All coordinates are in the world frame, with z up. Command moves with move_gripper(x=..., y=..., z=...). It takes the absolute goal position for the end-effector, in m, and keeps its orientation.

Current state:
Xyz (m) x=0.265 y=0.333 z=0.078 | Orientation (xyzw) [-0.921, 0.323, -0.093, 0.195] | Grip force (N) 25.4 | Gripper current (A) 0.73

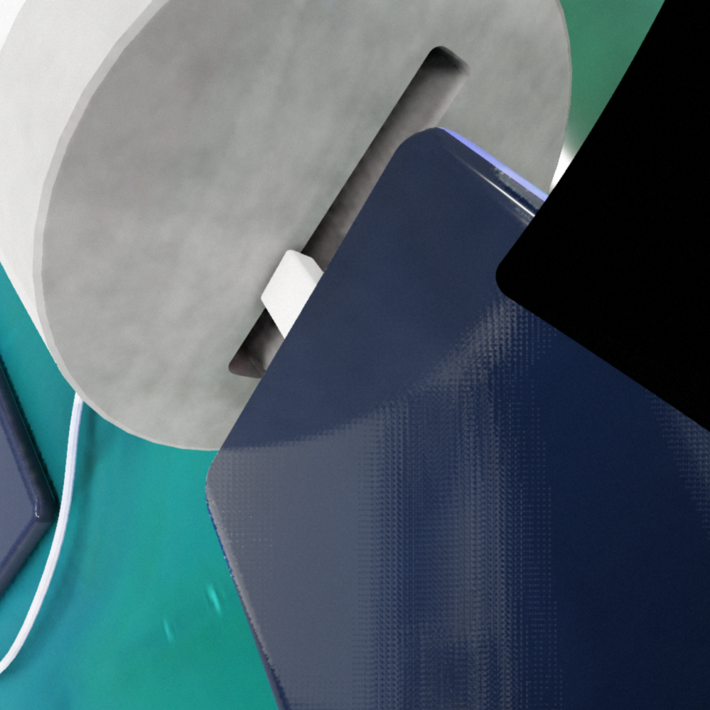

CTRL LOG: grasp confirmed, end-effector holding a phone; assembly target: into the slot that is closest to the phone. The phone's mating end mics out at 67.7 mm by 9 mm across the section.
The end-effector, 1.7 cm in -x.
move_gripper(x=0.248, y=0.333, z=0.078)
